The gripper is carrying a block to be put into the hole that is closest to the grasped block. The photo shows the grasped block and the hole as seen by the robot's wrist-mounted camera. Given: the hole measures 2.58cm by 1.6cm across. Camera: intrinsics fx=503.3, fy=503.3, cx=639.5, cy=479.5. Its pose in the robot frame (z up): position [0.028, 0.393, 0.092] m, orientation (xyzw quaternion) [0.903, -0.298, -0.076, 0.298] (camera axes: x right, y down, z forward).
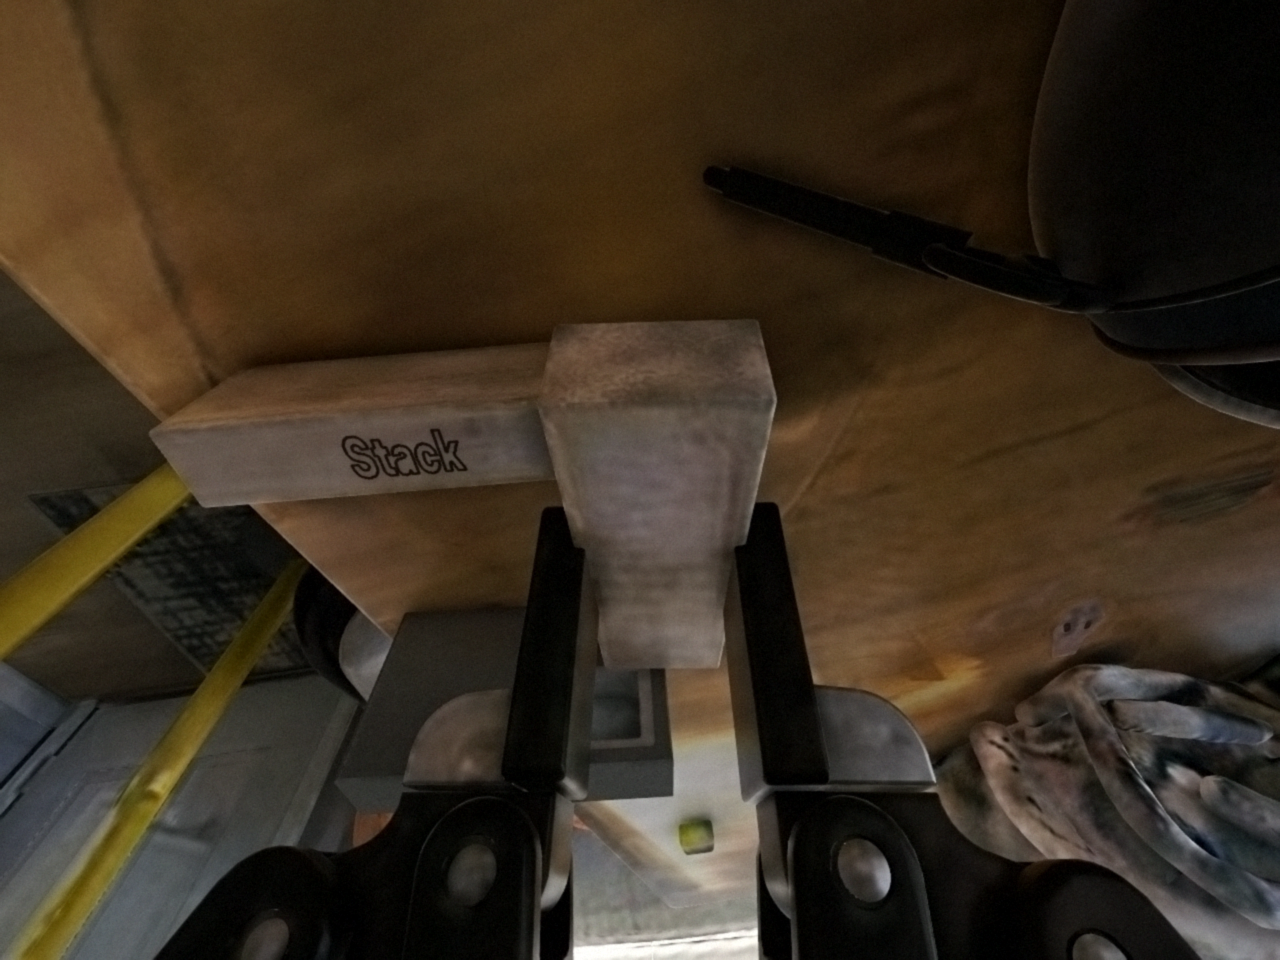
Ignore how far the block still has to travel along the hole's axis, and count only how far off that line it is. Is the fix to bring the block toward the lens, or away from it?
Toward the lens, 7 mm.

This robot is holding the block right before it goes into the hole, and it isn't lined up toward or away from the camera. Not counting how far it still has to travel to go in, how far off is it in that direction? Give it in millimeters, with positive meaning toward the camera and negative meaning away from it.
-7 mm

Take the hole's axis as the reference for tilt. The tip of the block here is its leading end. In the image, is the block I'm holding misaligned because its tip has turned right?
Yes

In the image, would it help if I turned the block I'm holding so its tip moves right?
No

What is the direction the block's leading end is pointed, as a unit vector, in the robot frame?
[-0.53, -0.82, -0.24]

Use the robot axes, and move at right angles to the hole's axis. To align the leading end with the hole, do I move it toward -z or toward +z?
+z

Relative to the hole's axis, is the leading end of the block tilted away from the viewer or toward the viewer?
Away

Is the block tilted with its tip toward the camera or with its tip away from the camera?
It's tilted 14° with its tip away from the camera.

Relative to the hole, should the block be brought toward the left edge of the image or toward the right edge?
It should be brought toward the left edge.

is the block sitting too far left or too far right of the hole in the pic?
too far right

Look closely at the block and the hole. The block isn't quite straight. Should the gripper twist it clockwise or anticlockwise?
anticlockwise

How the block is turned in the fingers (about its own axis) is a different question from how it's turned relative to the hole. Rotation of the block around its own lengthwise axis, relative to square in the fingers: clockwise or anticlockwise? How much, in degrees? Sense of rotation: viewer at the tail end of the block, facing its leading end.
0 degrees

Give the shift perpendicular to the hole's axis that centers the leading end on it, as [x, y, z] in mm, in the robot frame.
[-15.4, 10.3, 8.6]

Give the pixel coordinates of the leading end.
(661, 636)

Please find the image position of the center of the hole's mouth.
(582, 705)

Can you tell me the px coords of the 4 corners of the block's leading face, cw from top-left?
(608, 605), (713, 605), (719, 669), (604, 669)

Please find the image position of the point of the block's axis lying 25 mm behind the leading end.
(660, 581)

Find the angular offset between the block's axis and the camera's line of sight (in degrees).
23

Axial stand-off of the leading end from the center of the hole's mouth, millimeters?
12 mm

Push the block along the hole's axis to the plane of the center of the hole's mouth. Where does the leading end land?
(661, 667)
